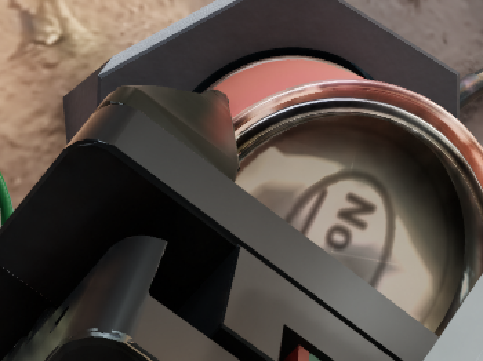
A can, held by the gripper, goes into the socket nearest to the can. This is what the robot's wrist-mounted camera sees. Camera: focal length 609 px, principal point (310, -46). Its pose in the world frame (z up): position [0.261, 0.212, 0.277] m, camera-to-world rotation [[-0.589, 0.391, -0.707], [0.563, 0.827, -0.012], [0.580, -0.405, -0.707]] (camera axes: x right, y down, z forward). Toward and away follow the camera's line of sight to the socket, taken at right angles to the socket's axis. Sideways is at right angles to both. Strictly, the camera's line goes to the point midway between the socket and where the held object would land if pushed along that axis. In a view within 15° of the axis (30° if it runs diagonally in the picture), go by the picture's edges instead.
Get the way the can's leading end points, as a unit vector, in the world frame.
[-0.55, -0.06, -0.84]

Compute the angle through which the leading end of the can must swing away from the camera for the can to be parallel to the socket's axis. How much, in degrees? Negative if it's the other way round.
-3.4

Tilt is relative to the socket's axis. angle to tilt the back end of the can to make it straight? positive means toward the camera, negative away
-3.4°

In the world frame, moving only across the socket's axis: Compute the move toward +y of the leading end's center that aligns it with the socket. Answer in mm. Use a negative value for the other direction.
0
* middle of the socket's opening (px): (287, 181)
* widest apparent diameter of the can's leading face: 269 px
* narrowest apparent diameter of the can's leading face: 246 px
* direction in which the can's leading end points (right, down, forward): [-0.19, 0.08, 0.98]
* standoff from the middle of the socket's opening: 4 mm
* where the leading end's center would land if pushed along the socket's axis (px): (286, 180)
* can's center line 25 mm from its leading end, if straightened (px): (303, 217)
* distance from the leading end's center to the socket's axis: 0 mm
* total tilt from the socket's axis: 3.6 deg
